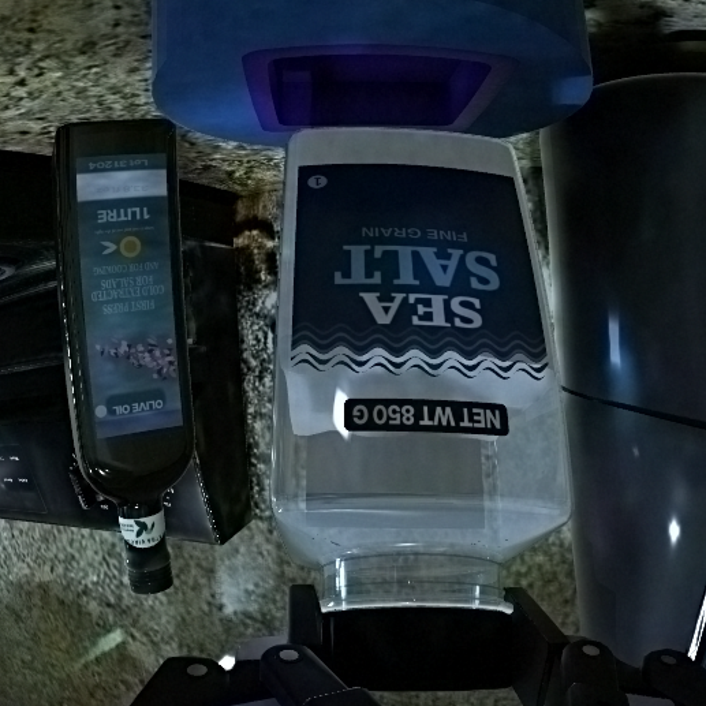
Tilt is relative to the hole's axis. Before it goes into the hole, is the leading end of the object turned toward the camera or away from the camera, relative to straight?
away
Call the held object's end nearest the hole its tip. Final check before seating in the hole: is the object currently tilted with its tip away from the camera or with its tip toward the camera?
It is tilted with its tip 32° away from the camera.
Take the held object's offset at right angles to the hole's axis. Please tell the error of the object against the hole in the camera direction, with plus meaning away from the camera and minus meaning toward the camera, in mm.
-9 mm
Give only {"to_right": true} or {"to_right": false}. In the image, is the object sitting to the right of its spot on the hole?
{"to_right": true}
